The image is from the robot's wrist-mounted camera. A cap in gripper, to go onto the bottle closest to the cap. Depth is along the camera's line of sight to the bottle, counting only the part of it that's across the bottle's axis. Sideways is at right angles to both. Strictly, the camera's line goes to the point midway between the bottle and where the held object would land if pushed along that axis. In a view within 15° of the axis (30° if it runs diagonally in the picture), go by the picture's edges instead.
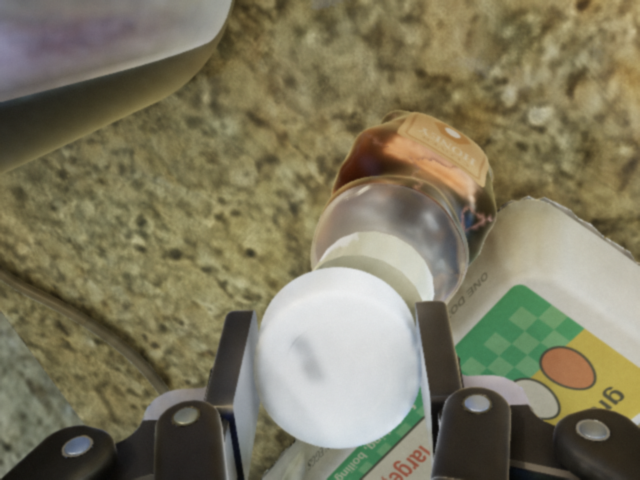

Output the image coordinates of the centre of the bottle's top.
(362, 313)
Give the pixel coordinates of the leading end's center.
(337, 343)
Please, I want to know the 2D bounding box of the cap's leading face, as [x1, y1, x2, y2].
[259, 267, 416, 416]
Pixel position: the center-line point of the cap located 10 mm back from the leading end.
(337, 358)
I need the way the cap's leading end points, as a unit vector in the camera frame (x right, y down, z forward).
[0.04, -0.20, 0.98]
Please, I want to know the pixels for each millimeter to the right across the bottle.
3.7
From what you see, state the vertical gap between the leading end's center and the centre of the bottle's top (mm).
14
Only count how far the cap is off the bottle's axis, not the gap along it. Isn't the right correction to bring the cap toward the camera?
Yes
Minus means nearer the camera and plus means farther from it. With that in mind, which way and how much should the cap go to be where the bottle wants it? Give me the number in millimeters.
-3 mm
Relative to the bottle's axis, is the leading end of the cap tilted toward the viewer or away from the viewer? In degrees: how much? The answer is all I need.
16.9 degrees away
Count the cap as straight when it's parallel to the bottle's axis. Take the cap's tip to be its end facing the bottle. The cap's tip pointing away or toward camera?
away
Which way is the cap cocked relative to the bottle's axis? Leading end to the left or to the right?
Left
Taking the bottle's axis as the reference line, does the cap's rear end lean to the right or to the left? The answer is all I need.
Right
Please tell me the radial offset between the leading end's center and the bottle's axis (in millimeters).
4
